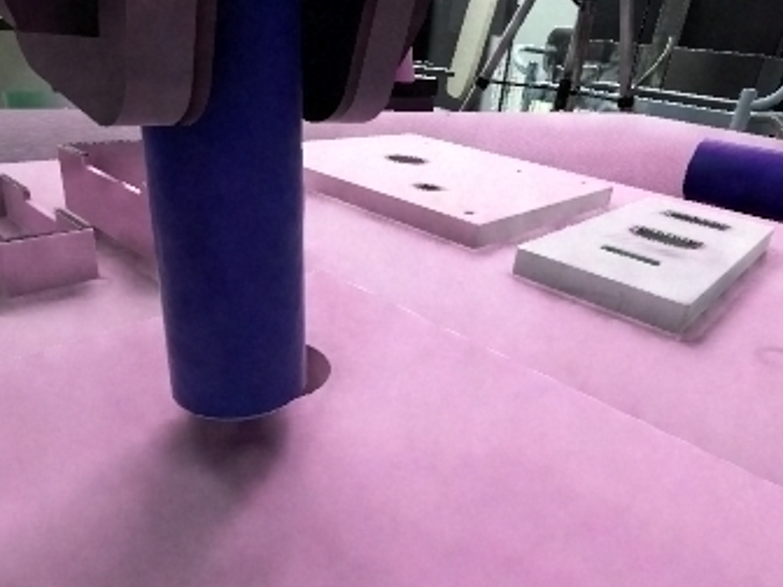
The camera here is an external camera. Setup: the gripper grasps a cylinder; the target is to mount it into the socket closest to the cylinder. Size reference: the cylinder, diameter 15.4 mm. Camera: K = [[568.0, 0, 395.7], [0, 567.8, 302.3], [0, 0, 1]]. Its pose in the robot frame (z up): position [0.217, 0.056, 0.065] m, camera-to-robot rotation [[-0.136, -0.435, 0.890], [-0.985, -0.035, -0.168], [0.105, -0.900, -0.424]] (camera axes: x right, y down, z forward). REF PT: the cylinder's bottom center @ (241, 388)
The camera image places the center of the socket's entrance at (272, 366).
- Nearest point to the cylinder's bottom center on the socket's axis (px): (272, 341)
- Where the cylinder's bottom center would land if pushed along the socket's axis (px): (241, 415)

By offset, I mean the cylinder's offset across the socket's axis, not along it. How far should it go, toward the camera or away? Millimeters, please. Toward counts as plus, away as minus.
-11.0 mm

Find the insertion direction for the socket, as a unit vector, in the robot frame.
[0.00, 0.00, -1.00]
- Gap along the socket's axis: 4.1 mm
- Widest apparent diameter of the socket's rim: 116 px
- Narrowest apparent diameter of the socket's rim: 61 px

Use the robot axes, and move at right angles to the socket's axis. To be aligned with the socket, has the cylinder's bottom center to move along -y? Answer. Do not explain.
Yes

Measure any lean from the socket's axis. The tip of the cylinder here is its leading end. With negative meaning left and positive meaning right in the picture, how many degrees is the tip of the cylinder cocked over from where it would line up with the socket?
3°

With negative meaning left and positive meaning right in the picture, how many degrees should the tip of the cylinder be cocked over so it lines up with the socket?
-3°
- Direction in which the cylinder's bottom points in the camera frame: [-0.05, 0.93, 0.37]
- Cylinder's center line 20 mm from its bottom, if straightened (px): (238, 228)

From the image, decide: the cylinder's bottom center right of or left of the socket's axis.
Left

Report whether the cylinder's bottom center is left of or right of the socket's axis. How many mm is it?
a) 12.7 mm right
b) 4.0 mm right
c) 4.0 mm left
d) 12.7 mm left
c

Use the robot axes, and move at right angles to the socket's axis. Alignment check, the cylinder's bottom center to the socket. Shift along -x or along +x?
+x
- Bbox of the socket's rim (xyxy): [213, 338, 329, 400]
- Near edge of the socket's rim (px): (273, 400)

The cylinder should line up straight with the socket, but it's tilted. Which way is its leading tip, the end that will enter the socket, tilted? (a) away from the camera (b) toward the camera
b

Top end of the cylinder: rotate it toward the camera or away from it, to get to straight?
Toward

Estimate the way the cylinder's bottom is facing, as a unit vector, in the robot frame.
[-0.07, -0.05, -1.00]
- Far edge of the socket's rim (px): (271, 338)
